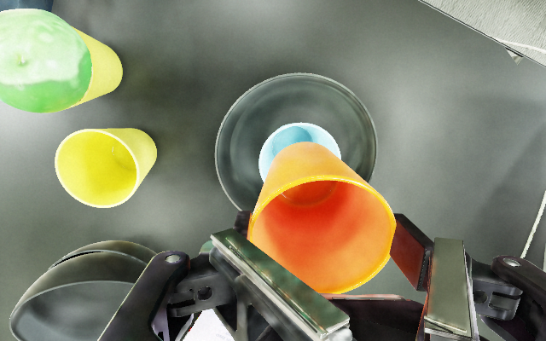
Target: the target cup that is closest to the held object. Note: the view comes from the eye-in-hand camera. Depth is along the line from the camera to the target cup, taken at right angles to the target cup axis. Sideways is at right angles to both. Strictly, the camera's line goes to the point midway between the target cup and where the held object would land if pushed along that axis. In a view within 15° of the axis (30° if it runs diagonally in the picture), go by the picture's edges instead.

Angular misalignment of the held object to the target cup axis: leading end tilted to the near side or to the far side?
Near side

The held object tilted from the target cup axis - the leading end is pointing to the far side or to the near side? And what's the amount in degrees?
7° to the near side
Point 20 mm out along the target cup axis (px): [302, 170]
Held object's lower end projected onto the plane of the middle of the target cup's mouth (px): [297, 158]
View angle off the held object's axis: 26°
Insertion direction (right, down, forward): [-0.03, -0.28, 0.96]

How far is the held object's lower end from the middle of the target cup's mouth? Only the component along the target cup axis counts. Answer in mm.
Can't tell exactly at this size: probably 46 to 76 mm. A closer look would settle it.
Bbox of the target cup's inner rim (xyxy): [261, 125, 338, 200]
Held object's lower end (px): [304, 174]
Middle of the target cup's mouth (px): [300, 164]

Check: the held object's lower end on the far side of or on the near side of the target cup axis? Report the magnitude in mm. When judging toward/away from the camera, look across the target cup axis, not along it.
6.4 mm to the near side

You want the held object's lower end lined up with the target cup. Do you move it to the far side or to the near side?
Far side

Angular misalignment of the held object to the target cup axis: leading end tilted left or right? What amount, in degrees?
4° right

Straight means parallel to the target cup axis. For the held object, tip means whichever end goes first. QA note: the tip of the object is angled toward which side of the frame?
Right
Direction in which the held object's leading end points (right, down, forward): [-0.01, -0.42, 0.91]
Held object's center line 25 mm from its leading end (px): [308, 189]
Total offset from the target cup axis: 6.4 mm
